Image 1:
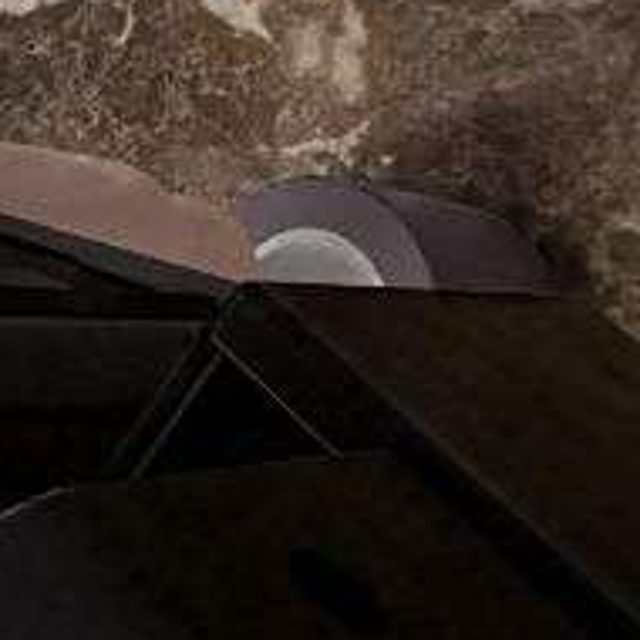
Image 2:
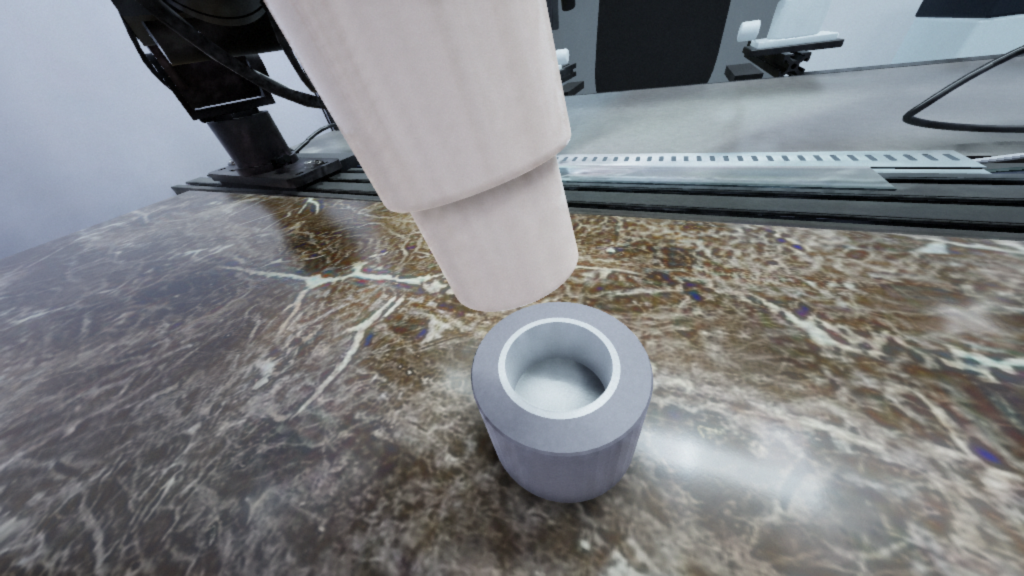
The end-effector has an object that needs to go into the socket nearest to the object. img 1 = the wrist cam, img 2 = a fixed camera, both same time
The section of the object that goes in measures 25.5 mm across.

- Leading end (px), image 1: (179, 295)
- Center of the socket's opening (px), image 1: (300, 341)
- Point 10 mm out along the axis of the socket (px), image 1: (254, 336)
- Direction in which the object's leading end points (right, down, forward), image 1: [0.57, 0.08, 0.81]
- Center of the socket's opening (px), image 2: (557, 360)
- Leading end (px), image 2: (516, 273)
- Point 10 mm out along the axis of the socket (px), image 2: (555, 336)
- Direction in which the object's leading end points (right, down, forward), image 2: [0.32, 0.80, 0.51]
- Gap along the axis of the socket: 33 mm
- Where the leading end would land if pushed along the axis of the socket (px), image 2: (531, 369)
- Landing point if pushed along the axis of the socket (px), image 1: (337, 314)

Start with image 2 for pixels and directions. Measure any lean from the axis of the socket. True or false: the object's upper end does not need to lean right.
false

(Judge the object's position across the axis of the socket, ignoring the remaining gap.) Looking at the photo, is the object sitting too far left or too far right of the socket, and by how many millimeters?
Too far left, 7 mm

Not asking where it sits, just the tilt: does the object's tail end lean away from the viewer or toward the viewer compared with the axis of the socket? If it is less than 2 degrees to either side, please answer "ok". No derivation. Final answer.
Away

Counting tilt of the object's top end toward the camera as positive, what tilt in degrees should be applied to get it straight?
7°

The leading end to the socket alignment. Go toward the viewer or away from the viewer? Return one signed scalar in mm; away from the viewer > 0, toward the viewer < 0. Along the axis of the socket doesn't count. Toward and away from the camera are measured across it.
2

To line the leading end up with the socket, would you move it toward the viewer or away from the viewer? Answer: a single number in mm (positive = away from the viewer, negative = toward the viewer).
2
